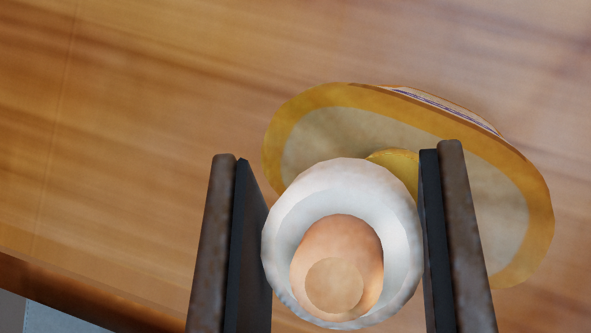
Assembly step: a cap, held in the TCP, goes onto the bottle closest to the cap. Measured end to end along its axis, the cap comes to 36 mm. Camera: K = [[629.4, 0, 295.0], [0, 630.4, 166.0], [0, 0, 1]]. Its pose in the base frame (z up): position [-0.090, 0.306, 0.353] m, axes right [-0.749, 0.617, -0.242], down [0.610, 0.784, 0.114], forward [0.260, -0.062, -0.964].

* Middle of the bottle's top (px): [389, 210]
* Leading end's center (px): [346, 229]
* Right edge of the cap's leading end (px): [420, 231]
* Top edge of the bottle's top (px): [390, 153]
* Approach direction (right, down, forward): [0.24, -0.11, 0.96]
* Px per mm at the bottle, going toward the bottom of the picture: 4.4
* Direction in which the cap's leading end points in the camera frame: [0.14, -0.15, 0.98]
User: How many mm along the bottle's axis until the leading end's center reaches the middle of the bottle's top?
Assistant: Can't tell exactly from nearly end-on: probably 6 to 21 mm. A look from the side would settle it.
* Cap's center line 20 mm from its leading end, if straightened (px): [329, 252]
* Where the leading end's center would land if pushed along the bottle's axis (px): [352, 221]
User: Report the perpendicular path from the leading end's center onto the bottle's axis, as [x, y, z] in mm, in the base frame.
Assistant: [-8.2, 3.0, 0.0]
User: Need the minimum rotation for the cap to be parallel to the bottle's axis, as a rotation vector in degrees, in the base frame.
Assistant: [5, 4, 0]
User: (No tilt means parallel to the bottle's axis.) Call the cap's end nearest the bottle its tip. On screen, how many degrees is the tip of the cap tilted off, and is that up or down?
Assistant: 1.8°, up
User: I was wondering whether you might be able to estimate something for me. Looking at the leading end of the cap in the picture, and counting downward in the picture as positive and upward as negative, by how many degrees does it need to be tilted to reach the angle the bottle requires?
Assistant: +1.8°
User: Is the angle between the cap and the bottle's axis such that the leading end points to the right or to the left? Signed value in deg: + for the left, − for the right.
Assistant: 6.1
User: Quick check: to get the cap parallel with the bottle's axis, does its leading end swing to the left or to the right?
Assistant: Right
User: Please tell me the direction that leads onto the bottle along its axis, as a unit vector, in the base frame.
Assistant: [0.00, 0.00, -1.00]
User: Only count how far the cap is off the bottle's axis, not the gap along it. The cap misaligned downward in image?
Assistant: Yes
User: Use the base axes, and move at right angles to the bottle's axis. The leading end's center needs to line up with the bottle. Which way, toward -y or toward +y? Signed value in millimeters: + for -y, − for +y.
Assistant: -3.0
